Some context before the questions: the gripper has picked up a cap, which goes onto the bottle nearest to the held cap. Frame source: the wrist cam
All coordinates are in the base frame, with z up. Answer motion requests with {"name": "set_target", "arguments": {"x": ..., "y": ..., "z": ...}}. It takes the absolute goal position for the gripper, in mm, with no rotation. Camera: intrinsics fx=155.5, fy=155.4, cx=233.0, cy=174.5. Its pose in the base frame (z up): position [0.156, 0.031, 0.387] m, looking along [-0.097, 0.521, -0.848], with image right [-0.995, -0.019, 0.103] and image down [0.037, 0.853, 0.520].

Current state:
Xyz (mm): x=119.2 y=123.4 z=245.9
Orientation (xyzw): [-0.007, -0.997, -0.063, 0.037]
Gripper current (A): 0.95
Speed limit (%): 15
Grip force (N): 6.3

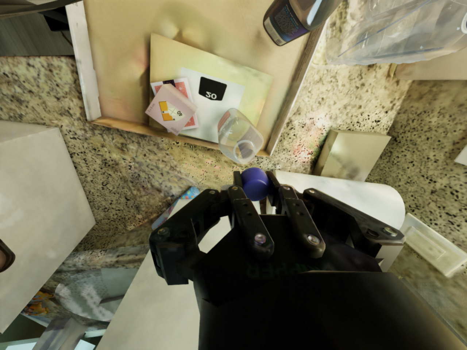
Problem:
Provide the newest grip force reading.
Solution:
6.3 N
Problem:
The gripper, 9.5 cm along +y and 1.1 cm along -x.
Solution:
{"name": "set_target", "arguments": {"x": 108.2, "y": 218.4, "z": 245.9}}
